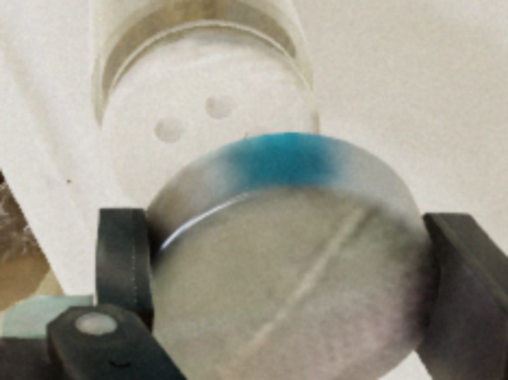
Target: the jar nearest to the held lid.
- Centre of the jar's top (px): (211, 146)
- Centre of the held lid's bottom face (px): (275, 248)
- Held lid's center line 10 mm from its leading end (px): (284, 290)
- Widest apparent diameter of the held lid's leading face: 287 px
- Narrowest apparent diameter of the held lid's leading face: 217 px
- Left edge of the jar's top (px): (104, 169)
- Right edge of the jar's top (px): (321, 123)
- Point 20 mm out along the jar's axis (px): (223, 213)
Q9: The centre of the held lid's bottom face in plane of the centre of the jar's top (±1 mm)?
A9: No
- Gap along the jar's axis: 26 mm
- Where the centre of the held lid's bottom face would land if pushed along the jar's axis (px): (254, 158)
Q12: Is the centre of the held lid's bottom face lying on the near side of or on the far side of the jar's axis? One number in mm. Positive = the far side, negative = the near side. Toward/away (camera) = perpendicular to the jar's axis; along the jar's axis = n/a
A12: +4
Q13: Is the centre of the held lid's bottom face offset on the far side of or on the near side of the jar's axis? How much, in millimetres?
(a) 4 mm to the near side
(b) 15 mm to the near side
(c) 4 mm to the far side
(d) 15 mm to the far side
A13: c
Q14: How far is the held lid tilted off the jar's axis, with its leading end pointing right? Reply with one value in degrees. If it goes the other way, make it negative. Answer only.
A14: +1
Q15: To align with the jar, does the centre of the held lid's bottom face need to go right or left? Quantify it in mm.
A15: 7 mm left
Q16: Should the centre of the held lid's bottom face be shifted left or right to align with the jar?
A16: Left
